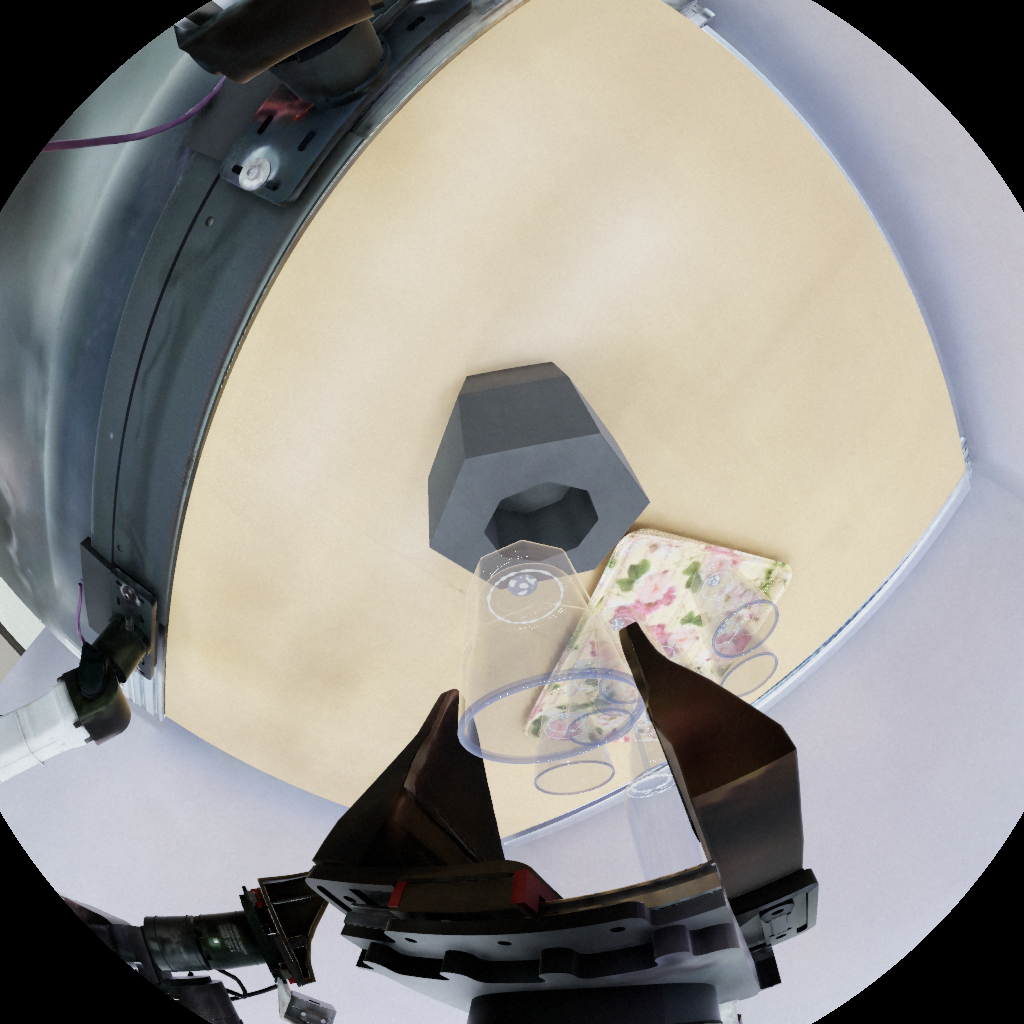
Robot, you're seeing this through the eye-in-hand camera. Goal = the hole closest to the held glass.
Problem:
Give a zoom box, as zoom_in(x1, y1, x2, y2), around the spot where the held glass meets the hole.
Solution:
zoom_in(290, 490, 690, 890)
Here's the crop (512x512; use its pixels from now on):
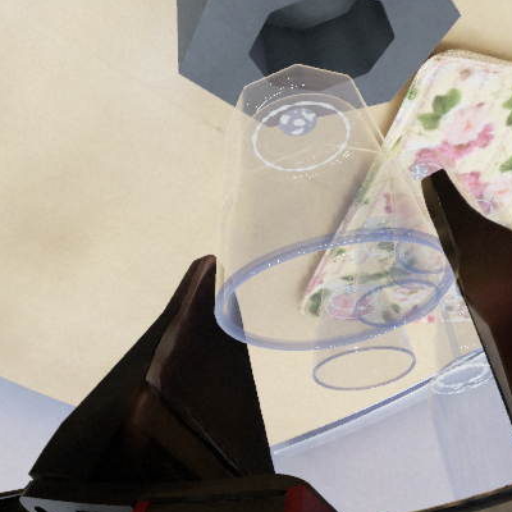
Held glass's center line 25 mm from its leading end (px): (309, 171)
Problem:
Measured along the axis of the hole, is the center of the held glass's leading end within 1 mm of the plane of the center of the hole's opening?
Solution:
No
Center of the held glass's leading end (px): (297, 117)
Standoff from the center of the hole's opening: 31.7 mm
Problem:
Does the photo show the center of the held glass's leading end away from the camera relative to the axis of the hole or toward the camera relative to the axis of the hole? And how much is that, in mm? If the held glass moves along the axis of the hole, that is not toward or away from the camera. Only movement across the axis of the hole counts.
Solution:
Toward, 3.2 mm
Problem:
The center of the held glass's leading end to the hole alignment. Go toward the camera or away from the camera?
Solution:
Away
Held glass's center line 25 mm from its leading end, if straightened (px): (310, 180)
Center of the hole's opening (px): (323, 45)
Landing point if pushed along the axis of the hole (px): (282, 50)
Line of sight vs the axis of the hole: 50 deg
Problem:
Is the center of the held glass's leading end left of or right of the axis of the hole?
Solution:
Left
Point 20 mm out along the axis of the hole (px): (334, 85)
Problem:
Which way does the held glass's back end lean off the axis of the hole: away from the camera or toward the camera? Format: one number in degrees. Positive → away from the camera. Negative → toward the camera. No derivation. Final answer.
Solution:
-12
